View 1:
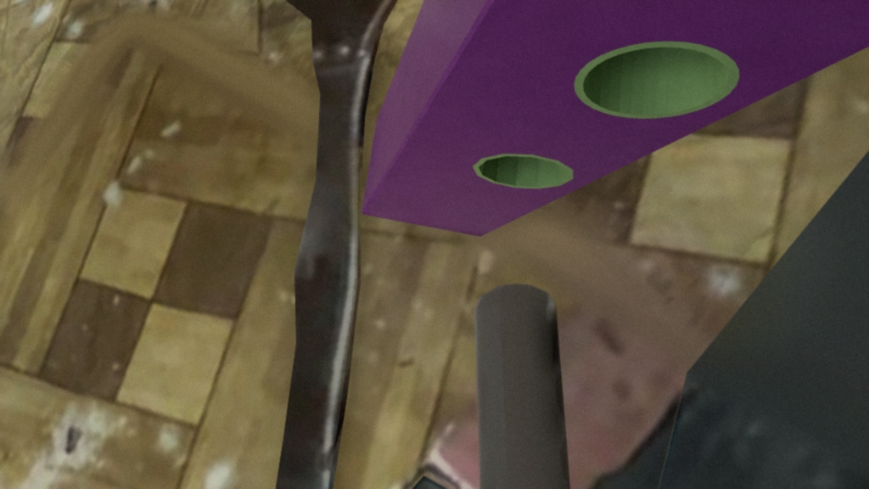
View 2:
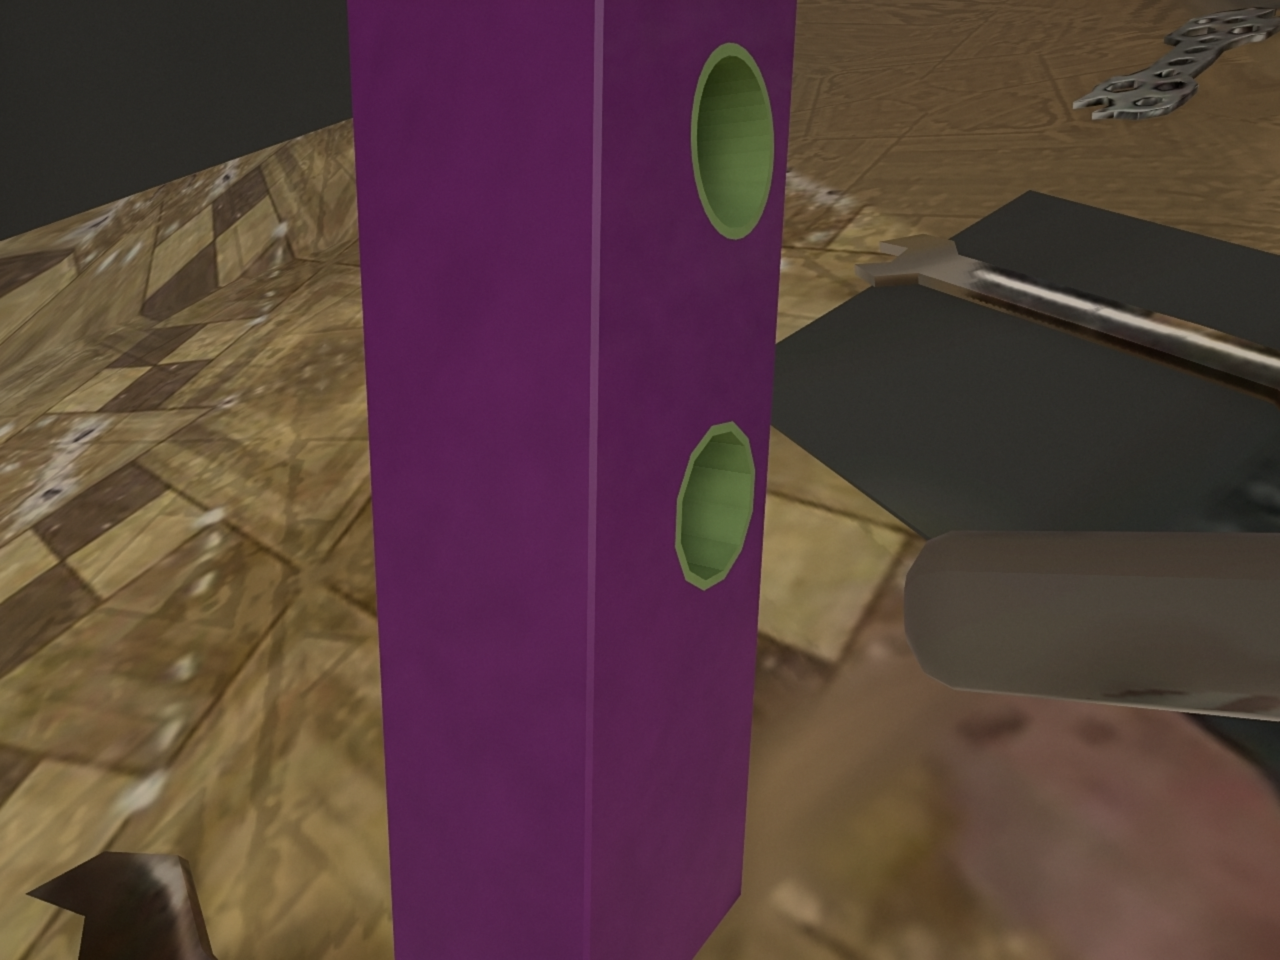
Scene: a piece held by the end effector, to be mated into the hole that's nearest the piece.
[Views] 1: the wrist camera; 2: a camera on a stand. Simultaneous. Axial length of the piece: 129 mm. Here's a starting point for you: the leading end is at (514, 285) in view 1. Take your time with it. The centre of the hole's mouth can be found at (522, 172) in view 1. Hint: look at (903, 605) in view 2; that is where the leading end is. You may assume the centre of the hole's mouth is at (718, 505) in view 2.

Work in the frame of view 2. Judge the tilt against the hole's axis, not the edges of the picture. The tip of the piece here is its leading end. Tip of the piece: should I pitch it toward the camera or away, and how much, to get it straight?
Away, 3°
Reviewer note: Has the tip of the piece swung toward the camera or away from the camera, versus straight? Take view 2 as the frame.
The tip has swung 3° toward the camera.
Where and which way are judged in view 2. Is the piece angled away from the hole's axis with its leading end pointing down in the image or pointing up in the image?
Down
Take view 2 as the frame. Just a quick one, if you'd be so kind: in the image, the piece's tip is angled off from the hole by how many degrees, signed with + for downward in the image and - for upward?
+9°
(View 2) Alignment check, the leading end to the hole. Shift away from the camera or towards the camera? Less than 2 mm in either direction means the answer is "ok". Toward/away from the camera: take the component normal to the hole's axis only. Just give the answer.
Towards
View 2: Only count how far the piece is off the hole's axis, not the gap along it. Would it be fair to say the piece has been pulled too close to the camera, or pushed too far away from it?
pushed
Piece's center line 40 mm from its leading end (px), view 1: (522, 460)
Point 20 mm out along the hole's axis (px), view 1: (513, 256)
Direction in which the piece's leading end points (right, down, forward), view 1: [0.00, -0.96, 0.29]
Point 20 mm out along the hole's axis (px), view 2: (860, 531)
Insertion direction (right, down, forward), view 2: [-0.83, -0.14, 0.53]
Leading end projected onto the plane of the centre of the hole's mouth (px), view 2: (731, 567)
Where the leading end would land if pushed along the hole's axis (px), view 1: (524, 188)
